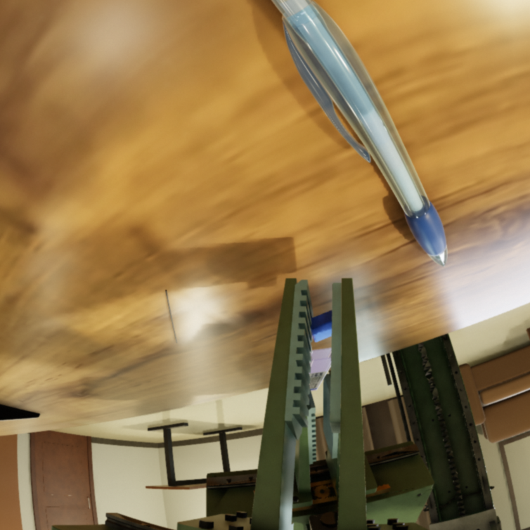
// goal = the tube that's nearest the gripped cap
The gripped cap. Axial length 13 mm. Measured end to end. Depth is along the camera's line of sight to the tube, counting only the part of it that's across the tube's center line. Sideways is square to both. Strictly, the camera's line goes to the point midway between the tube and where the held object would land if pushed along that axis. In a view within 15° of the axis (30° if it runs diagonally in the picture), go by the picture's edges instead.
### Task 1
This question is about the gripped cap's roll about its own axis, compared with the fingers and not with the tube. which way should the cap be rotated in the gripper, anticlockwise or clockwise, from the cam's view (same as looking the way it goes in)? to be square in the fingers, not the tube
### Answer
clockwise

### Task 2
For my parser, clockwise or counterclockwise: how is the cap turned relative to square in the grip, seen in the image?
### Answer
counterclockwise

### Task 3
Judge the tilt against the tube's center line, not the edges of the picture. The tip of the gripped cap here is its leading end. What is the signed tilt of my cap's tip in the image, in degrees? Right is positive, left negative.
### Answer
12.3°

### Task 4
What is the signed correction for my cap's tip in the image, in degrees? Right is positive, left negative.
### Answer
-12.3°

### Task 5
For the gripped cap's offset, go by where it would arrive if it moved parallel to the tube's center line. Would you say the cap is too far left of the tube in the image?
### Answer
Yes

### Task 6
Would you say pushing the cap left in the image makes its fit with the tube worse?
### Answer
Yes

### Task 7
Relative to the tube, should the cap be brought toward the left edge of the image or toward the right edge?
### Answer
It should be brought toward the right edge.

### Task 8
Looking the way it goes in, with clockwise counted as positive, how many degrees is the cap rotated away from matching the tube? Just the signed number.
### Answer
-12.9

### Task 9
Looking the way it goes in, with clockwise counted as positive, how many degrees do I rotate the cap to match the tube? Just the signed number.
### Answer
+12.9

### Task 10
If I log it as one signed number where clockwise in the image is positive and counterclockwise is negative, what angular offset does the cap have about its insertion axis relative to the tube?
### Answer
-12.9°

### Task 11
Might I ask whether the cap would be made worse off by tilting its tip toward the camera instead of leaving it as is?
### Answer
Yes

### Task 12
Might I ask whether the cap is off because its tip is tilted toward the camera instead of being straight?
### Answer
Yes

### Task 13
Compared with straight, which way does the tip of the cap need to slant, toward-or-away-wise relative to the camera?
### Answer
Away from the camera

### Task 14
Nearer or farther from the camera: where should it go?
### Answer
nearer

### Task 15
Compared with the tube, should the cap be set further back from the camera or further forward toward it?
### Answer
Further forward

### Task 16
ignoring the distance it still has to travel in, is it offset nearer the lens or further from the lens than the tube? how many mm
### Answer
further from the lens, 5 mm
